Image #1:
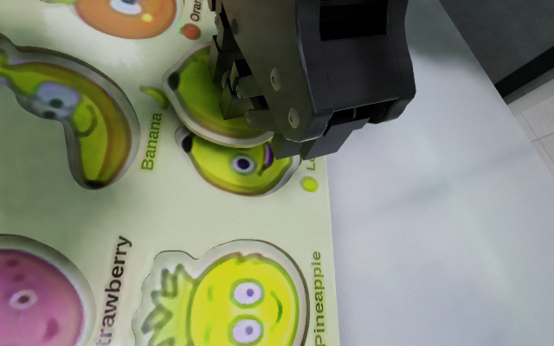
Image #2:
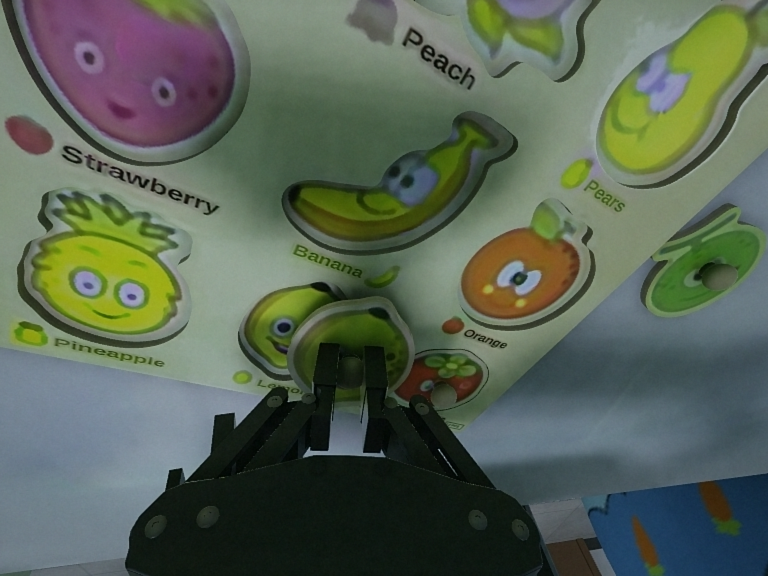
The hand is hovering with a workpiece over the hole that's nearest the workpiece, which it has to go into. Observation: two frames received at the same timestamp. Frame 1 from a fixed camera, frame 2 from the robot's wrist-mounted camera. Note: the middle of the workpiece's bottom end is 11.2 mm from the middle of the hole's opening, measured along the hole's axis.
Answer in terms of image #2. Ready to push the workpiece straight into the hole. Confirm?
No. Swing the workpiece's tail end 6° to the right and 7° further from the camera, pivoting on its leading end. Shift the workpiece 19.0 mm to the left. Then slide it straight in.
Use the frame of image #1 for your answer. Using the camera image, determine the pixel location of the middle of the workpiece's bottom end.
(233, 94)
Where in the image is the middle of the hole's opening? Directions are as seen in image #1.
(243, 144)
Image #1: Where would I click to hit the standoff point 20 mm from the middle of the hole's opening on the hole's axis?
(256, 121)
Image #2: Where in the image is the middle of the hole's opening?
(303, 336)
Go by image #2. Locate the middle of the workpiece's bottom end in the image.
(351, 353)
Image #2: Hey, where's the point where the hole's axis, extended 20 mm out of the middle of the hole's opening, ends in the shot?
(302, 375)
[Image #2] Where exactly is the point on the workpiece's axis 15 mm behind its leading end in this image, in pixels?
(350, 381)
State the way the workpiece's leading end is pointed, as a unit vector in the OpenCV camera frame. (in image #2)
[-0.05, -0.51, 0.86]
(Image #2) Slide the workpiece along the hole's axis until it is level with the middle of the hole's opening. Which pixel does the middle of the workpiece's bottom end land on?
(349, 334)
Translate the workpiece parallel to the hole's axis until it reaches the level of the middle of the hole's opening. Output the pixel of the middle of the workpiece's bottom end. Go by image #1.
(227, 108)
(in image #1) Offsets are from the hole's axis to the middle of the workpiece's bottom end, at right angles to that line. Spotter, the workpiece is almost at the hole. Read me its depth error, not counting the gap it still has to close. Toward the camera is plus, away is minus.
-13.6 mm
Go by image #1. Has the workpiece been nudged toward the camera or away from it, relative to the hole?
Away from it
